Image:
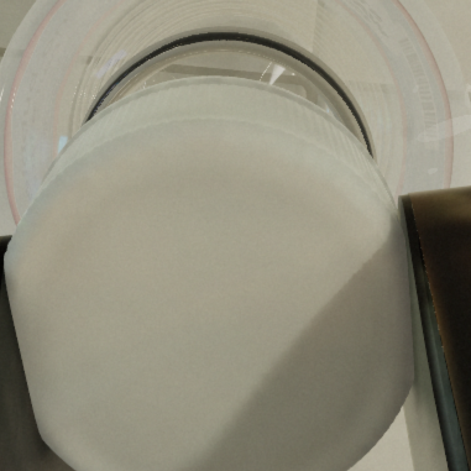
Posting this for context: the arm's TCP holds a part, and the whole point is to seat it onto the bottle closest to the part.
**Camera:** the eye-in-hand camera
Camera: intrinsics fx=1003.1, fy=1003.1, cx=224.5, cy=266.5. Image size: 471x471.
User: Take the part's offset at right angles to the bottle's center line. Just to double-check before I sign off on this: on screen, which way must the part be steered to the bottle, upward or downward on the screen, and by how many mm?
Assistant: Upward, 3.8 mm
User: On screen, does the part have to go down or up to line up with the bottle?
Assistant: Up
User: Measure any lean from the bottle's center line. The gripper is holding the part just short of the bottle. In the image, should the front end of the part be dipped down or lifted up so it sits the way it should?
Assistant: down
